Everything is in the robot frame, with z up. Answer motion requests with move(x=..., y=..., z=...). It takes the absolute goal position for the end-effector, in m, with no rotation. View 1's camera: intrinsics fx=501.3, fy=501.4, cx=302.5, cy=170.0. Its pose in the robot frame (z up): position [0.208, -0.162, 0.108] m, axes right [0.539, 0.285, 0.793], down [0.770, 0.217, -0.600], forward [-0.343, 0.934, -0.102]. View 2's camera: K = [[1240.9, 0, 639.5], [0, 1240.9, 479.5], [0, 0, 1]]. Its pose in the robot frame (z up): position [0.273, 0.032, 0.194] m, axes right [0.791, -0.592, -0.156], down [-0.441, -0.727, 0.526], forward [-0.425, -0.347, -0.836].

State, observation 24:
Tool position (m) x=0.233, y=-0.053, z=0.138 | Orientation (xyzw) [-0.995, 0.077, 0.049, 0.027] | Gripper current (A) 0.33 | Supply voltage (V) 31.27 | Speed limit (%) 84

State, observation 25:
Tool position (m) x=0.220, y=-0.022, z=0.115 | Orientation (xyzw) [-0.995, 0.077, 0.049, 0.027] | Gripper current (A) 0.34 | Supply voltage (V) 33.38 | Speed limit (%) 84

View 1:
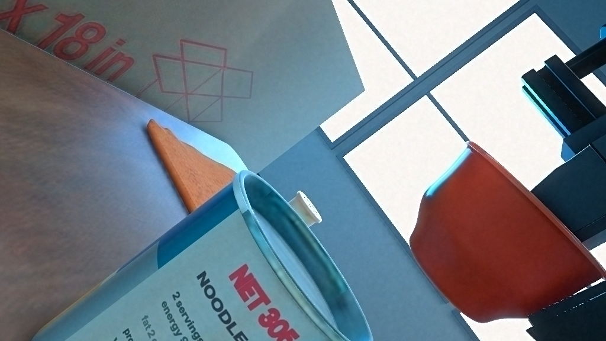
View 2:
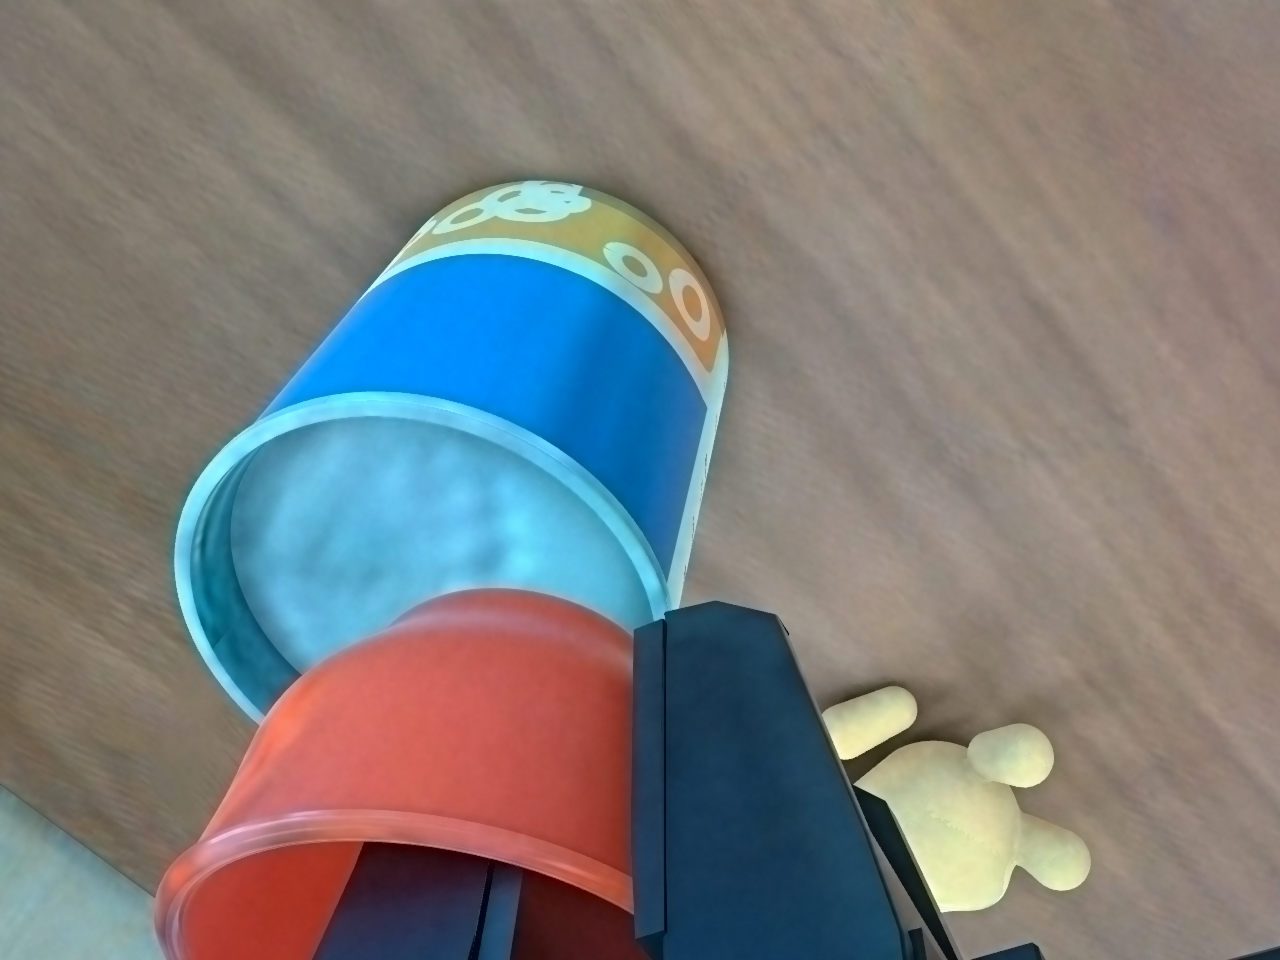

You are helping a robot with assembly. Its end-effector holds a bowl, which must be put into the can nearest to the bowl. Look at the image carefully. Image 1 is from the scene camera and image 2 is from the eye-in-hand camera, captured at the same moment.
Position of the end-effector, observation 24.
x=0.233, y=-0.053, z=0.138
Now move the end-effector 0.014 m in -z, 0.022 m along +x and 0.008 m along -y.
move(x=0.242, y=-0.030, z=0.101)
